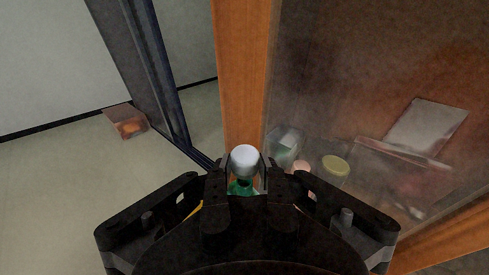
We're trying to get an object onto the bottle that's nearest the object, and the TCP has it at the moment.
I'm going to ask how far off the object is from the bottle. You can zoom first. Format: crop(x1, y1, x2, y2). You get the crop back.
crop(210, 120, 310, 220)
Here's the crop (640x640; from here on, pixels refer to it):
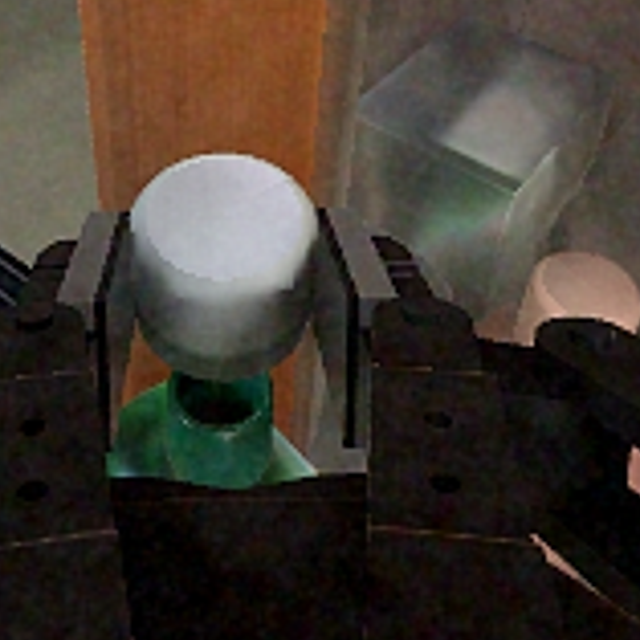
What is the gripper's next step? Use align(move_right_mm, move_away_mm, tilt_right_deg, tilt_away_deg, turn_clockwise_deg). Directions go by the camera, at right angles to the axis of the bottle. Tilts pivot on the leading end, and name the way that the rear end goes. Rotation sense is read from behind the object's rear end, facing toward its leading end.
align(-0.3, 8.1, 0, 6, 0)
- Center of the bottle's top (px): [220, 388]
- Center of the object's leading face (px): [222, 302]
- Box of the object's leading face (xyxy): [134, 233, 309, 381]
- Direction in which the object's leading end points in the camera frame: [0.00, 0.72, 0.69]
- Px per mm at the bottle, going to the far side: 4.1
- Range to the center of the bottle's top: 20.2 cm
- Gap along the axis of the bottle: 35.9 mm
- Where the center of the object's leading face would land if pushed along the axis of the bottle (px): [221, 422]
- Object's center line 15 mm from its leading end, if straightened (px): [223, 242]
